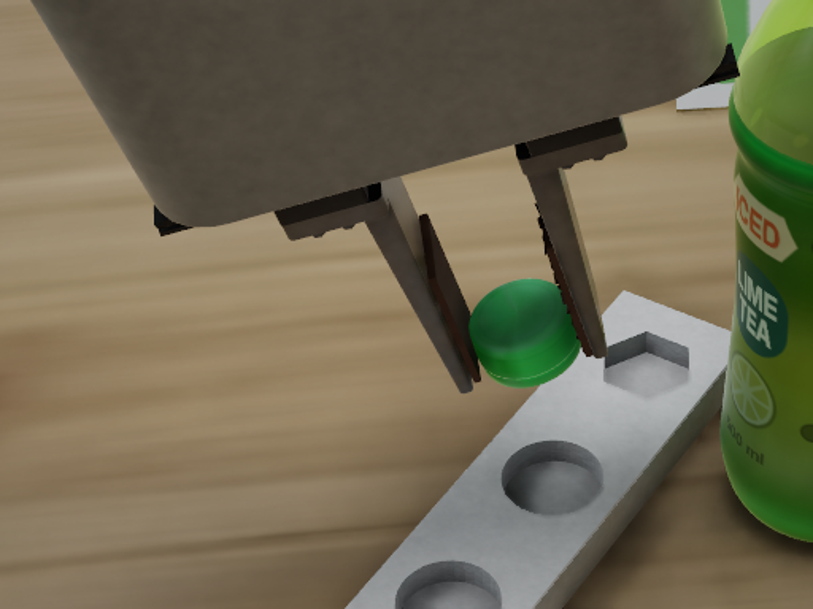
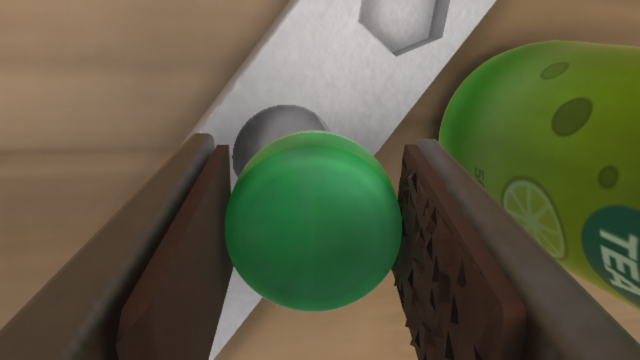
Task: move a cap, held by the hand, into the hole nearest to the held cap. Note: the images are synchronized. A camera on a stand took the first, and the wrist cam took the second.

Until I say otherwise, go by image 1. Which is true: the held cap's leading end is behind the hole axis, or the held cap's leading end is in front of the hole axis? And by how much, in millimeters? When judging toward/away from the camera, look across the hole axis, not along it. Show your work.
Image 1: leading end at (531, 349), hole at (552, 477)
Image 2: leading end at (313, 205), hole at (285, 157)
Let g be the gap along the axis, d the offset away from image 1's camera, and s the offset to the right in image 1
s ≈ -4.2 mm
In image 1 it looks 36.3 mm out along the axis: 0.68 g + 0.73 d = 36.3
In image 2 it looks 10.3 mm out along the axis: 0.29 g - 0.71 d + 0.64 s = 10.3
Solving: g = 50.8 mm, d = 2.4 mm
Answer: Behind, 2.4 mm

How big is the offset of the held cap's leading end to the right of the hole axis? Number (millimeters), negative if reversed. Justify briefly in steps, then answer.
Leading end at (531, 349), hole at (552, 477)
Gap along the axis ≈ 50.7 mm
Pushed straight in, it lands at (538, 472)
Its miss has a component of 14.0 px to the left
Scale that way ≈ 3.35 px/mm
Offset = 14.0 / 3.35 = 4.2 mm
Answer: -4.2

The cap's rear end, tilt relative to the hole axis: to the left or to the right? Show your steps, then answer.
Leading end at (531, 349)
10 mm back along its center line: (522, 325)
If it were straight, that would be at (530, 324)
The difference has a component of 8.3 px to the left
At about 3.57 px/mm, that's 8.3 / 3.57 = 2.3 mm
Its rear end leans asin(2.3 / 10) = 13° that way, so its leading end points to the right
Answer: Left

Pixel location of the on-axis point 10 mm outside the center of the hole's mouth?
(551, 454)

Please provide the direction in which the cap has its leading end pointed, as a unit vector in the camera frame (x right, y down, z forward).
[0.31, 0.69, 0.66]

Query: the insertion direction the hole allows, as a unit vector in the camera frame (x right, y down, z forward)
[0.08, 0.74, 0.67]

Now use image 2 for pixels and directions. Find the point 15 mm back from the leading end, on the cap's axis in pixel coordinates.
(313, 235)

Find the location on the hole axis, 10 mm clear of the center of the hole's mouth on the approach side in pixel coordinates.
(292, 165)

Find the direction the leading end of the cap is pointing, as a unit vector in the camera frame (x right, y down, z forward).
[-0.01, -0.28, 0.96]

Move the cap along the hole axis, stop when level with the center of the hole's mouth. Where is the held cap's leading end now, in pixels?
(272, 149)
